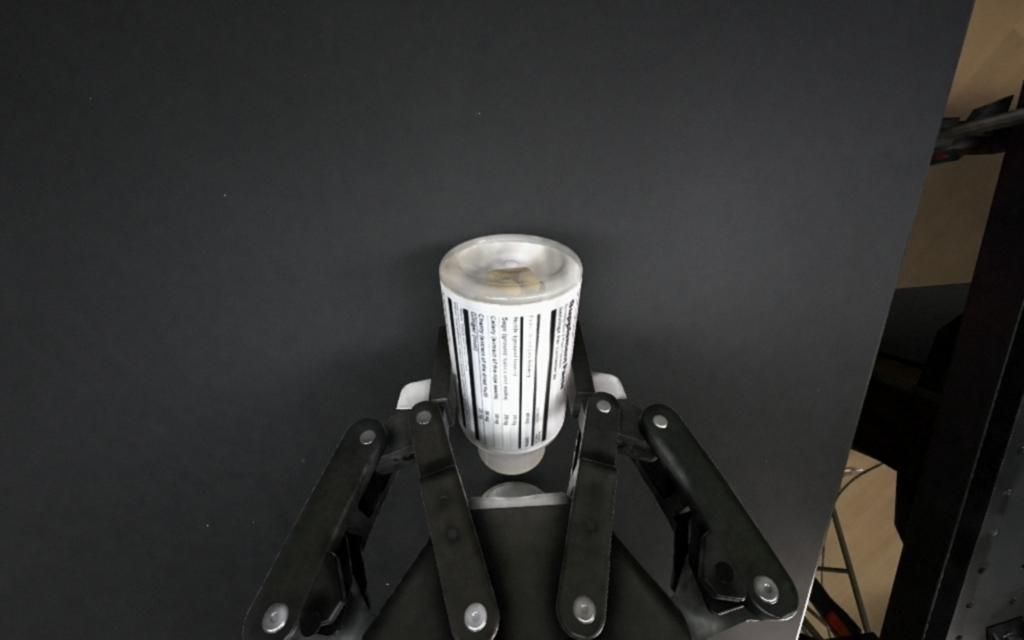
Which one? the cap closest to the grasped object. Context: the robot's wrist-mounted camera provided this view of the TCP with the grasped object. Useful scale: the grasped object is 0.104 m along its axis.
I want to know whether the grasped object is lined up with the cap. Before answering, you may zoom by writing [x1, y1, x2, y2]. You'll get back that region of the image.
[300, 170, 770, 640]
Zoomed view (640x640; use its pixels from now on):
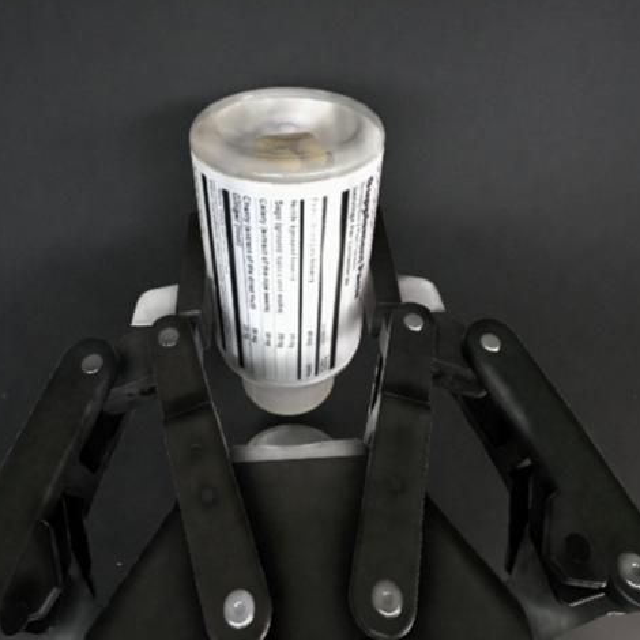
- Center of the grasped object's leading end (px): [288, 372]
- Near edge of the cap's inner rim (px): [292, 496]
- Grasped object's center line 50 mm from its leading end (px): [287, 275]
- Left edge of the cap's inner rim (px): [247, 458]
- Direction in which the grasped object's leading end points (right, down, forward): [0.00, 0.82, 0.57]

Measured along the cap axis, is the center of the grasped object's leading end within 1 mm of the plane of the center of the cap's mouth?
No
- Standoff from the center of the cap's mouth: 35.9 mm
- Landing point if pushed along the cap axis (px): [288, 452]
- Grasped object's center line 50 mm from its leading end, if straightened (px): [287, 247]

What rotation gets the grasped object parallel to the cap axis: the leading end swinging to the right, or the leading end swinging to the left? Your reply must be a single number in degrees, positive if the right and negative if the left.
0

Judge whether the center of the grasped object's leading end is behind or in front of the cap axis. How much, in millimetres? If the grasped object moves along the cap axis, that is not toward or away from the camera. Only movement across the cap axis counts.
Behind, 3.2 mm

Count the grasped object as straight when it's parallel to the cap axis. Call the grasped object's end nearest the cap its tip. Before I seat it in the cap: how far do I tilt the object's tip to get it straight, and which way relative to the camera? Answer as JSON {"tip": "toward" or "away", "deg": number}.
{"tip": "toward", "deg": 21}

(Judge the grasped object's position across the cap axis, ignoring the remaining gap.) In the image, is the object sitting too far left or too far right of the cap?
Left

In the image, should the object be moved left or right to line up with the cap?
Right
